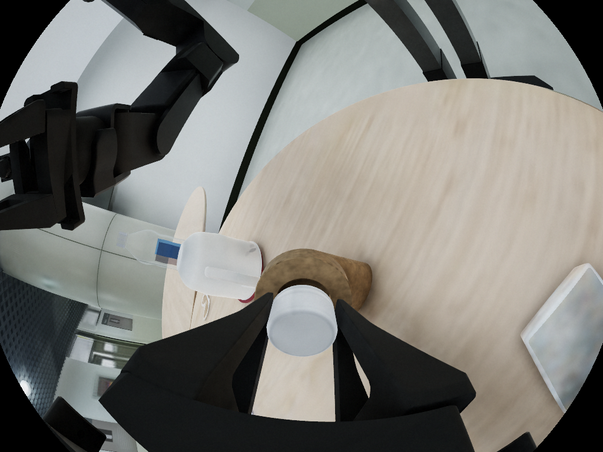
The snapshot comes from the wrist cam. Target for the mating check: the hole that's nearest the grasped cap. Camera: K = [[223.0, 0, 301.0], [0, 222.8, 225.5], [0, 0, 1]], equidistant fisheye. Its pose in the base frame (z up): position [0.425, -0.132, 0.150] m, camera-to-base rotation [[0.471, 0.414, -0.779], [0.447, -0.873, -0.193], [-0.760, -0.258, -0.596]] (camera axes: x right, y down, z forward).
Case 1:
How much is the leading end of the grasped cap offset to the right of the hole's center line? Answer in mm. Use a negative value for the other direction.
0
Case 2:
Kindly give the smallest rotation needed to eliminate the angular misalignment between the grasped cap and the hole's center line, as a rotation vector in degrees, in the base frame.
[-2, -2, 3]
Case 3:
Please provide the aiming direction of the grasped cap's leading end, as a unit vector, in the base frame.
[-0.85, 0.06, -0.52]
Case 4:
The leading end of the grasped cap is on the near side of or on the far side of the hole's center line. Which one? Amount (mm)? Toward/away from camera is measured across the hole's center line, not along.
Near side, 8 mm
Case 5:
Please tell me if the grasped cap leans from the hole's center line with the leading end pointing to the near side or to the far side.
Near side
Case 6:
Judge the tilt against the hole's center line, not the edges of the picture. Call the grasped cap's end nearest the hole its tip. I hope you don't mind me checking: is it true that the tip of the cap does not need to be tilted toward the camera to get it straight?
Yes
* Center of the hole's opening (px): [303, 303]
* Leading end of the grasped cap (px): [302, 308]
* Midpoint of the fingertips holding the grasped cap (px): [304, 306]
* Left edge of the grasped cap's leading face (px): [273, 307]
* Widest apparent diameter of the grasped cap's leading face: 59 px
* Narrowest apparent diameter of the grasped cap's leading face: 46 px
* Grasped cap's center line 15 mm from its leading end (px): [302, 326]
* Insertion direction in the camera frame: [0.02, -0.20, 0.98]
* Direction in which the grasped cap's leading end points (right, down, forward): [0.02, -0.27, 0.96]
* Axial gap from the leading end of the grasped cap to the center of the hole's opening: 18 mm
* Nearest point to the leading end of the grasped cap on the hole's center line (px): [302, 320]
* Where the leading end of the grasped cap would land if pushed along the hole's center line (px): [303, 292]
